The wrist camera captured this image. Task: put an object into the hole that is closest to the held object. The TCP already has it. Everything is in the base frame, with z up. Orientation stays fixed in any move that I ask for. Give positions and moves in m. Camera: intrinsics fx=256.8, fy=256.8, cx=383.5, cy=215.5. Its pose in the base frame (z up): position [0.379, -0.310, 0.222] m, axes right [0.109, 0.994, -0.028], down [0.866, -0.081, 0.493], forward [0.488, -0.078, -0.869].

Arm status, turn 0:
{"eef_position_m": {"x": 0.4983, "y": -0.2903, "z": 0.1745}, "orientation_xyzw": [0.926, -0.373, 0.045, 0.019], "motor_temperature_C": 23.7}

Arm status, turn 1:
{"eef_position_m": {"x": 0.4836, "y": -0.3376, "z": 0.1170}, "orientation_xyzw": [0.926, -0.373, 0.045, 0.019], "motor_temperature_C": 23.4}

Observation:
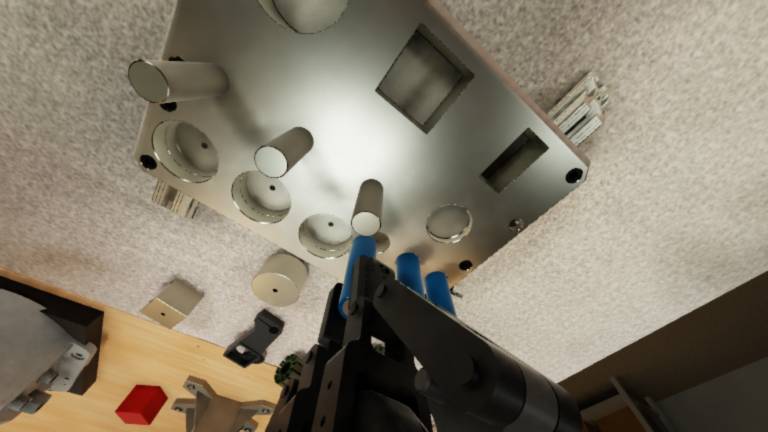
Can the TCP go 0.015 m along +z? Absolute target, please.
{"x": 0.4836, "y": -0.3376, "z": 0.1320}
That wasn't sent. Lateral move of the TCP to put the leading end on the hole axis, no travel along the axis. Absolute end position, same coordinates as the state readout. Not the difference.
{"x": 0.4846, "y": -0.3285, "z": 0.1170}
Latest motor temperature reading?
23.4 C
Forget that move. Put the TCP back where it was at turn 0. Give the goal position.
{"x": 0.4983, "y": -0.2903, "z": 0.1745}
